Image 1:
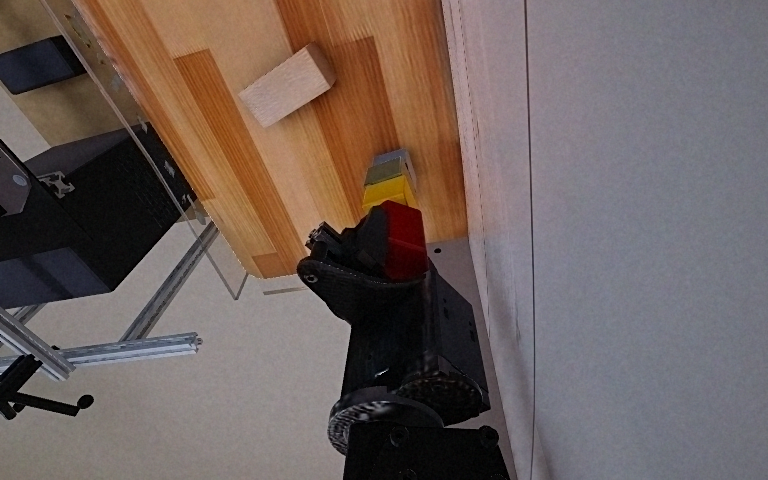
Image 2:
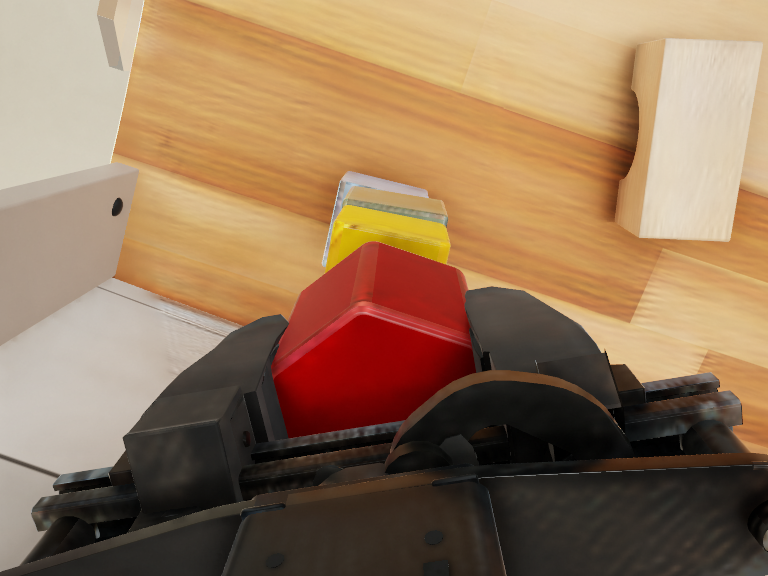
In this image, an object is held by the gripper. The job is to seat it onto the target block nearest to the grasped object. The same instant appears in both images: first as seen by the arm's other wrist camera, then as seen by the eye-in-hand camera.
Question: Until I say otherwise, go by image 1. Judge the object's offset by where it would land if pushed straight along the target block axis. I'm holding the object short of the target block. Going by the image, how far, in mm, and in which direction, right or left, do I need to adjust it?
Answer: 2.2 mm, left
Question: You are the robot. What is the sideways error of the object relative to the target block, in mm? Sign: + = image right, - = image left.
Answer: +2.2 mm
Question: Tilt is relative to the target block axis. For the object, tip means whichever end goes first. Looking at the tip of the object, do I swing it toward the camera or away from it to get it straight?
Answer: Toward
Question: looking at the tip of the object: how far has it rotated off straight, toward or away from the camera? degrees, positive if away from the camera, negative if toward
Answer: +2°
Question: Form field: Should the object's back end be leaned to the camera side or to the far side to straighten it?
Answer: The back end should be leaned 2° to the far side.
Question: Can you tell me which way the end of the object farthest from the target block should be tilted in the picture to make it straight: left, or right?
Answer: Left
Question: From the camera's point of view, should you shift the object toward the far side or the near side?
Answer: The far side
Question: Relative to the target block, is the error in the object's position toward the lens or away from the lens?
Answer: Toward the lens
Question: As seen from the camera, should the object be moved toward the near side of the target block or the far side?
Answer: far
